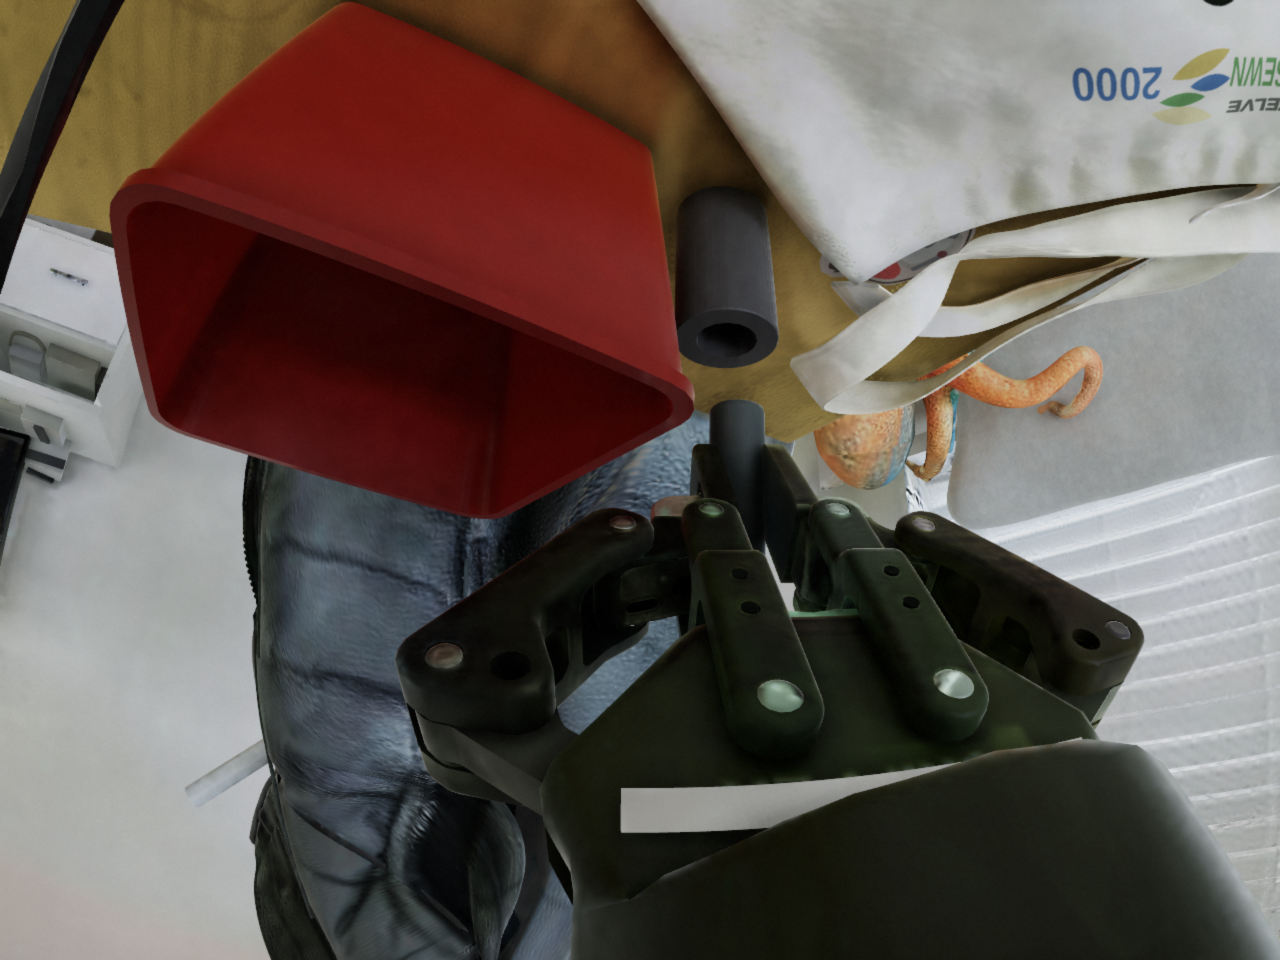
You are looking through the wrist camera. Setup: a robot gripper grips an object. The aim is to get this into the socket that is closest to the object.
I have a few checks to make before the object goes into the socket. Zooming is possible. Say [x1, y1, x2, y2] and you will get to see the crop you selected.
[590, 280, 890, 580]
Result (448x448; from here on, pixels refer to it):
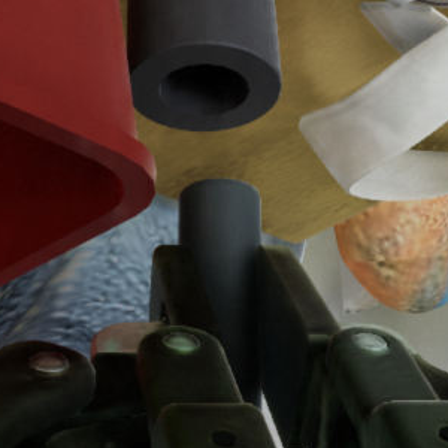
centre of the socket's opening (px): (203, 90)
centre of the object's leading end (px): (219, 190)
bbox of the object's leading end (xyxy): [178, 174, 260, 204]
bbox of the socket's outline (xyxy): [157, 63, 249, 115]
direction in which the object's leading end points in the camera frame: [0.04, -0.97, 0.24]
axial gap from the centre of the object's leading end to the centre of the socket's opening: 23.5 mm
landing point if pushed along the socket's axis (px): (216, 90)
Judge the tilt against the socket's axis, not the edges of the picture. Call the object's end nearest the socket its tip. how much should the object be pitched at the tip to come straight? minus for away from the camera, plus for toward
-8°
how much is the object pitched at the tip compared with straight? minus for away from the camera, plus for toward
+8°
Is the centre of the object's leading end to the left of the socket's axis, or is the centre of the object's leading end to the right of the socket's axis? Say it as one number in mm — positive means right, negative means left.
2.6
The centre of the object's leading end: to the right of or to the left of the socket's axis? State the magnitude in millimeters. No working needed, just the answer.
right, 2.6 mm
